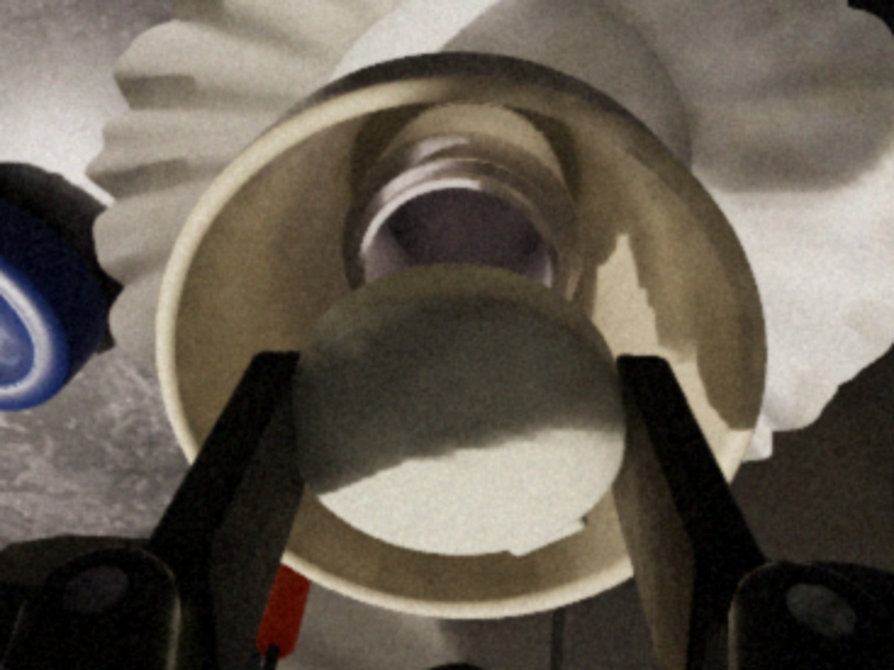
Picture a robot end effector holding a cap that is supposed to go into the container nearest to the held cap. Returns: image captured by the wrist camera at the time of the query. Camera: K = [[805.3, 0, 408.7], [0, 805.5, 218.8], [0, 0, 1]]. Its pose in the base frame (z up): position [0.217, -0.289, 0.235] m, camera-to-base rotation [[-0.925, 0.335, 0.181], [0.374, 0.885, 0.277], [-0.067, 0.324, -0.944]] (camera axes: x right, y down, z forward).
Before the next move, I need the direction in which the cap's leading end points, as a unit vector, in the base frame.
[-0.06, -0.16, -0.99]
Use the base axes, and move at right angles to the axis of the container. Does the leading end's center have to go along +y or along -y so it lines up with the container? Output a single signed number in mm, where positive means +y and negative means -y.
0
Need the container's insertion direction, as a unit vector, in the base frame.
[0.00, 0.00, -1.00]
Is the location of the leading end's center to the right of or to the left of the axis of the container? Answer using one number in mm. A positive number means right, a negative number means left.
1
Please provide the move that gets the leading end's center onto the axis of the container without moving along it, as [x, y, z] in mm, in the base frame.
[0.6, 0.0, 0.0]
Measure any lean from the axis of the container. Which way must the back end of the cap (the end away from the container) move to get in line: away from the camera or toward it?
Toward it
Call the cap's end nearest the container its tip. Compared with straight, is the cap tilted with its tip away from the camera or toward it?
It's tilted with its tip toward the camera.
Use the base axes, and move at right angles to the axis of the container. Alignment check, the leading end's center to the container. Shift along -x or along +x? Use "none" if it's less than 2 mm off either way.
none
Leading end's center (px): (455, 399)
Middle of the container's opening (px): (451, 380)
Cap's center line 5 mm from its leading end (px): (454, 426)
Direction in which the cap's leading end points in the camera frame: [0.06, -0.48, 0.88]
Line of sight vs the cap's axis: 41°
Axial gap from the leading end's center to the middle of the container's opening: 5 mm
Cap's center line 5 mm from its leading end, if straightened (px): (454, 420)
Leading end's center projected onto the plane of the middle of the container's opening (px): (455, 378)
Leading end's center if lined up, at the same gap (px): (450, 401)
